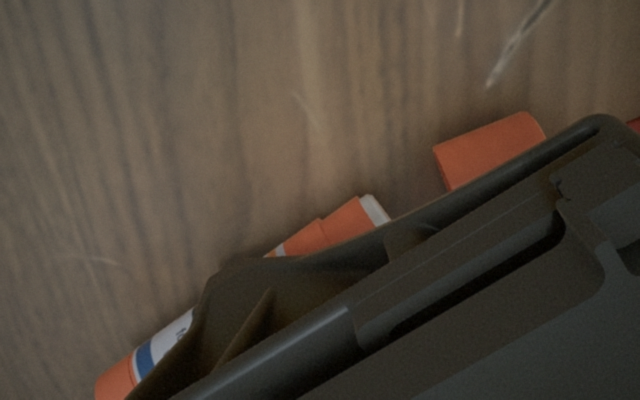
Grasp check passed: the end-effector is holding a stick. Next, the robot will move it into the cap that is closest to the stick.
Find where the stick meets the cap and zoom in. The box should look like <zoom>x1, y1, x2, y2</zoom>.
<zoom>310, 70, 510, 270</zoom>
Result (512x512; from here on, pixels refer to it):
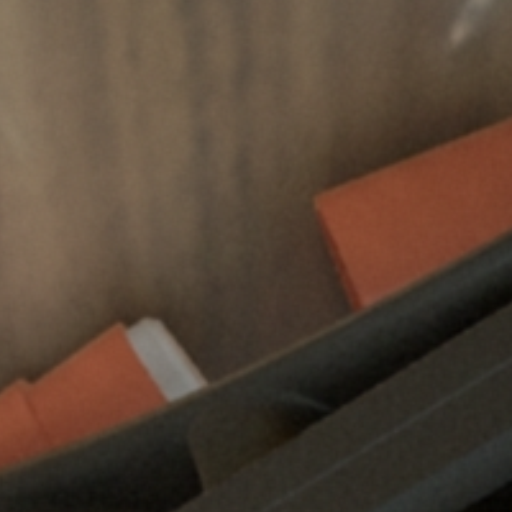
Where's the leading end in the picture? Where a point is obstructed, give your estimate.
(208, 390)
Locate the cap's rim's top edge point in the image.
(316, 207)
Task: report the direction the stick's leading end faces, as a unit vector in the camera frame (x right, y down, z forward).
[0.81, -0.58, -0.11]
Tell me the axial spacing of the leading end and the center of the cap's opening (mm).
18
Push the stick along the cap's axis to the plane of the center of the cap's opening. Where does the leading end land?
(365, 329)
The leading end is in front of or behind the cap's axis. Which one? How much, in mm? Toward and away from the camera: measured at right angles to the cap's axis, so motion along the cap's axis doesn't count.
Can't tell exactly from this view: probably between 6 mm in front and 20 mm behind. A closer look or another angle would help.
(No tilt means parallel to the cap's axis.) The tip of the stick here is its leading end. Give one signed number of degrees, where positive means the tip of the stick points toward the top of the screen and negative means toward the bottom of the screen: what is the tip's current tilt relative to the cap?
14
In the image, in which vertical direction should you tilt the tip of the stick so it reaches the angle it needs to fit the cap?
Down
